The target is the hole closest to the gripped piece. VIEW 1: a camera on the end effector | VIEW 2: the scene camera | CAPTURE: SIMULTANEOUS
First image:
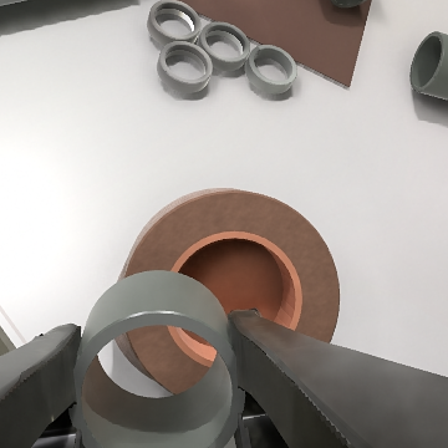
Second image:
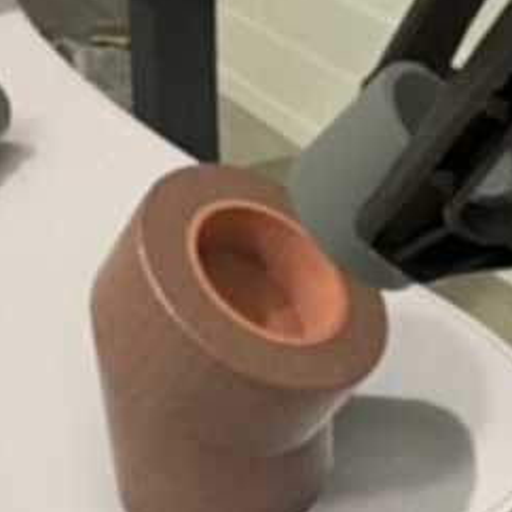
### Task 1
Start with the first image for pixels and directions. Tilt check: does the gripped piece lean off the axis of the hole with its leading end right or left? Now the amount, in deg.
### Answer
Right, 1°

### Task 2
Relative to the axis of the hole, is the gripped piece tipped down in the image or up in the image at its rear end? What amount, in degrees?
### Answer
Down, 7°

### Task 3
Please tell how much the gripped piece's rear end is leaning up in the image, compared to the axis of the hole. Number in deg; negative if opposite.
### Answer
-7
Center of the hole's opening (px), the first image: (233, 301)
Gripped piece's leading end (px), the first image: (157, 340)
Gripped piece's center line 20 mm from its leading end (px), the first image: (157, 391)
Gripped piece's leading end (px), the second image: (356, 219)
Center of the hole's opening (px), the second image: (269, 269)
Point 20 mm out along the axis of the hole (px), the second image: (325, 197)
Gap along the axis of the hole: 32 mm
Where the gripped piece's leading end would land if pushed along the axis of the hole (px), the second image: (256, 342)
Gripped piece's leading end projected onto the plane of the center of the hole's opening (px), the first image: (154, 302)

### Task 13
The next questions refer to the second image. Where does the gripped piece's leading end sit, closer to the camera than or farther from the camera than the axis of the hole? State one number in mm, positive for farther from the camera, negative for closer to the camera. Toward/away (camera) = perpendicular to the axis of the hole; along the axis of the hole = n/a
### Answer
-17
